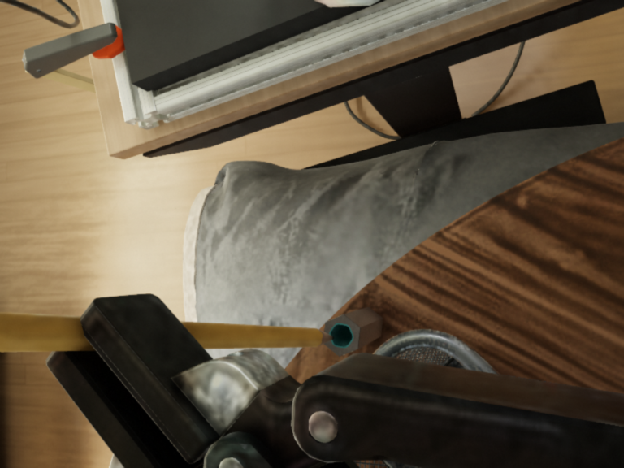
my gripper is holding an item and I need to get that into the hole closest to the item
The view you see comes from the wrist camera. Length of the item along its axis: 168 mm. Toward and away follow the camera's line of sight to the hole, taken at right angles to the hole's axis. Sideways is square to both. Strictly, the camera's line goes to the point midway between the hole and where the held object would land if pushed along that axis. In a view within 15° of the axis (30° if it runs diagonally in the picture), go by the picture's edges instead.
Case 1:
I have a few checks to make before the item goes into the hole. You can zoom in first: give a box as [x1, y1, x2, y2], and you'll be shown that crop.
[290, 270, 390, 370]
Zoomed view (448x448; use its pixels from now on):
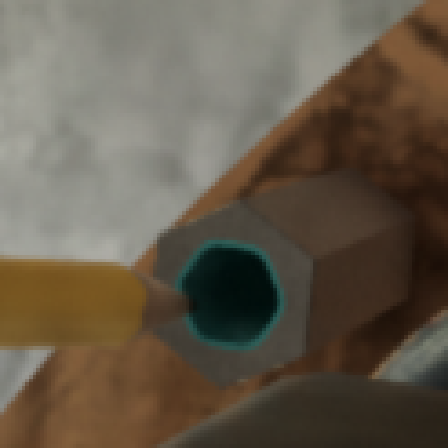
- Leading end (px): [193, 305]
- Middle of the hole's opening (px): [229, 295]
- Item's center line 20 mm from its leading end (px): [95, 303]
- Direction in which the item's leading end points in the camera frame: [0.45, 0.17, 0.88]
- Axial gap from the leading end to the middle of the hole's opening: 3.4 mm
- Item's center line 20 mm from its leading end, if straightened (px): [124, 334]
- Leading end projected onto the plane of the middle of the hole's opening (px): [204, 301]

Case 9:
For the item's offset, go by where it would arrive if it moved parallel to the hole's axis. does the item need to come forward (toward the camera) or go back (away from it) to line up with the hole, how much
forward, 2.5 mm

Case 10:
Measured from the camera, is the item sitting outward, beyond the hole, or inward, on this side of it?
Outward

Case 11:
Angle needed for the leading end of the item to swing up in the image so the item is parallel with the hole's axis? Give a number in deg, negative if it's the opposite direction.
+9

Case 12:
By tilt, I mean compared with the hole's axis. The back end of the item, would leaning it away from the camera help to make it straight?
No
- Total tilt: 10°
